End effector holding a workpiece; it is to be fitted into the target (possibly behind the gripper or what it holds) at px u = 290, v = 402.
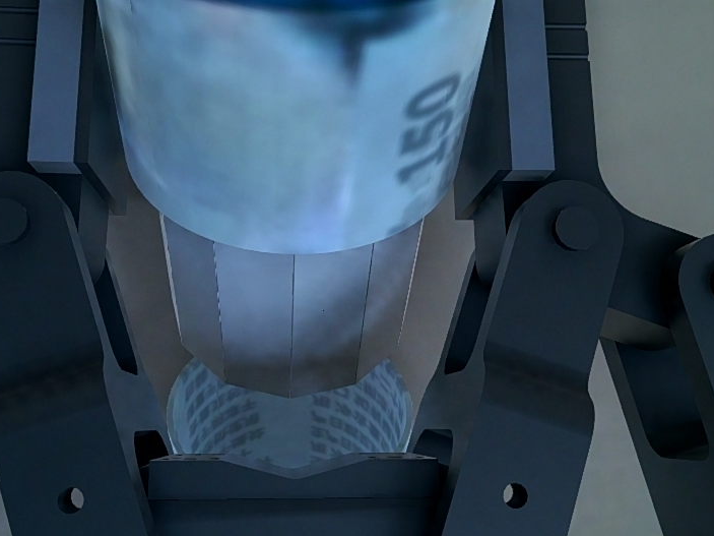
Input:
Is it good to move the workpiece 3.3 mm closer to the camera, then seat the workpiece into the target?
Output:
Not yet. Swing the workpiece's rear end 9 degrees farther from the camera, pivoting on its leading end. Then make that move, and slide it straight in.
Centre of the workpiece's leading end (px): (291, 300)
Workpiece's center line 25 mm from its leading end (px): (293, 191)
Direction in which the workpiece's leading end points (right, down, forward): [-0.05, 0.66, 0.75]
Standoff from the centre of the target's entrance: 22.6 mm
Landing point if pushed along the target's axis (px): (290, 390)
